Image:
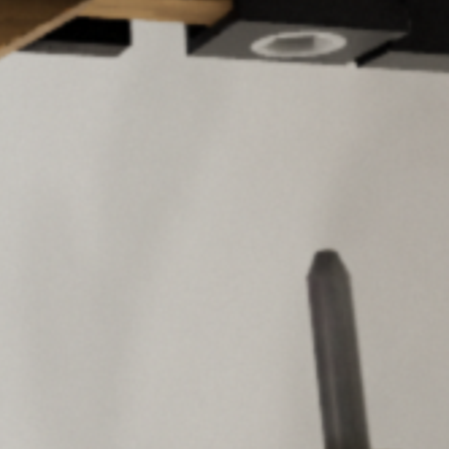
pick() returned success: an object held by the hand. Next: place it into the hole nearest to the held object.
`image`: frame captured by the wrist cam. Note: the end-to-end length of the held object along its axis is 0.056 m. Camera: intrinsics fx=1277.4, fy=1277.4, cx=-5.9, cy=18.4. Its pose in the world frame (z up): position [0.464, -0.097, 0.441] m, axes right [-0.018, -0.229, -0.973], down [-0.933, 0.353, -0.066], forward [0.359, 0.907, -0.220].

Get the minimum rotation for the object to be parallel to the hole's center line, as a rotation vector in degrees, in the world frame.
[0, 2, -1]
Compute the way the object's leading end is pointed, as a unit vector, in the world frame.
[1.00, -0.06, 0.03]
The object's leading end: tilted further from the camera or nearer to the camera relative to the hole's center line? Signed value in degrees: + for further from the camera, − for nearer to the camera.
0
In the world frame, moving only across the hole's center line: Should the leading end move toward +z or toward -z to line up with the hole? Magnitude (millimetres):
+z, 4.4 mm
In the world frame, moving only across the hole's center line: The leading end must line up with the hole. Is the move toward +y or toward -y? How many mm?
-y, 4.4 mm
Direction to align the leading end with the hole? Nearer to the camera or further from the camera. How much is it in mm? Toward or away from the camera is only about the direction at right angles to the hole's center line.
Nearer, 5.9 mm
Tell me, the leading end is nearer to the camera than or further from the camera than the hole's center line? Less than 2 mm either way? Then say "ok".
Further
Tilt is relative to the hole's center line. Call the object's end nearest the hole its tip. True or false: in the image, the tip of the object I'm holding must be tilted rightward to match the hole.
True
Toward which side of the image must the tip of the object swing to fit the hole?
Right
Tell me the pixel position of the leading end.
(325, 250)
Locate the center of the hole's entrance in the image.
(297, 44)
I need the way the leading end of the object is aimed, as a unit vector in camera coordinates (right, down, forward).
[-0.03, -0.95, 0.30]
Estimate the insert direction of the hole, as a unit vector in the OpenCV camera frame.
[0.00, -0.96, 0.29]
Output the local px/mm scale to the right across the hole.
6.9
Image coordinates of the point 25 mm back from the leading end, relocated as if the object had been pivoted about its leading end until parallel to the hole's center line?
(339, 429)
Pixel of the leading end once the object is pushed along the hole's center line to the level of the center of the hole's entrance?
(311, 54)
